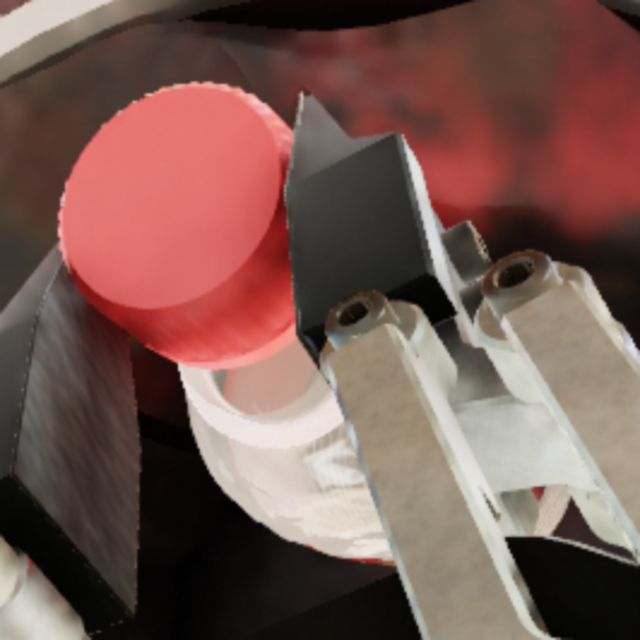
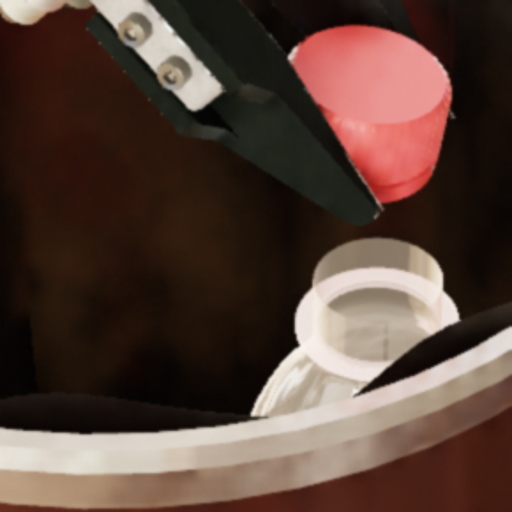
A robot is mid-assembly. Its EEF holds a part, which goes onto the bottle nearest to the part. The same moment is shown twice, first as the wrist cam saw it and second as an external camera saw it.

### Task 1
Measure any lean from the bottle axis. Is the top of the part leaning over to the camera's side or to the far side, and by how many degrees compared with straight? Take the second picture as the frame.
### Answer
To the camera's side, 2.1 degrees.
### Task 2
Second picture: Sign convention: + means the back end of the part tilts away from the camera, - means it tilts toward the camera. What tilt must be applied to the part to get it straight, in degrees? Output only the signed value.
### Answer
+2.1
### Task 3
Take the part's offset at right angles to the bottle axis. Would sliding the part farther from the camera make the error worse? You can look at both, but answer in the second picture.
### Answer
No
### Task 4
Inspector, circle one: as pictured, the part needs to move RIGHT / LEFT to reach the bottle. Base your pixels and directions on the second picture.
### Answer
Right
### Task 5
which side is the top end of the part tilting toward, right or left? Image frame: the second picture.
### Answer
right
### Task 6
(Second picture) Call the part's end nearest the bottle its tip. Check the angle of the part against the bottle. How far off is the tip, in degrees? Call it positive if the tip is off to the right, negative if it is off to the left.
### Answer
-9.3°
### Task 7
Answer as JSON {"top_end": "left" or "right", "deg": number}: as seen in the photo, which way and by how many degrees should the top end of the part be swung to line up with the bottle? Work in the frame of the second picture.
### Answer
{"top_end": "left", "deg": 9.3}
